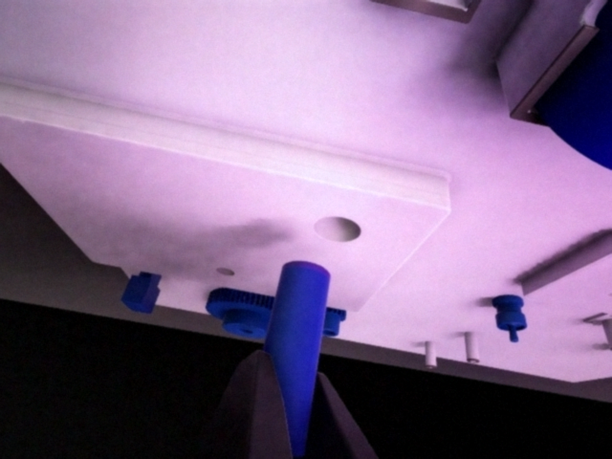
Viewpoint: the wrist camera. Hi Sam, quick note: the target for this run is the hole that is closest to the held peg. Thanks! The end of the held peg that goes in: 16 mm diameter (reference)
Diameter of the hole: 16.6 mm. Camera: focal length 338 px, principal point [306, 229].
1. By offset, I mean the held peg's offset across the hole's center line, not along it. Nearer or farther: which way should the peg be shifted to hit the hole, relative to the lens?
Farther
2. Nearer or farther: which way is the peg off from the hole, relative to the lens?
Nearer
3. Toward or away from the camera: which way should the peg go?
Away from the camera
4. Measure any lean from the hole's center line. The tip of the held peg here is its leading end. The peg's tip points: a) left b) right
b
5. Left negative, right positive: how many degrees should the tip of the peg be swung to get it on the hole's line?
-2°
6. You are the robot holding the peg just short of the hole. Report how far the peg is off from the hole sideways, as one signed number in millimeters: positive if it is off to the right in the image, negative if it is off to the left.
-8.4 mm
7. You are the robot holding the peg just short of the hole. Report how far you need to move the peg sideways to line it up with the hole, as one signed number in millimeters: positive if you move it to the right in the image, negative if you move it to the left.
+8.4 mm
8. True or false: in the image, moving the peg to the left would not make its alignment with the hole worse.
False
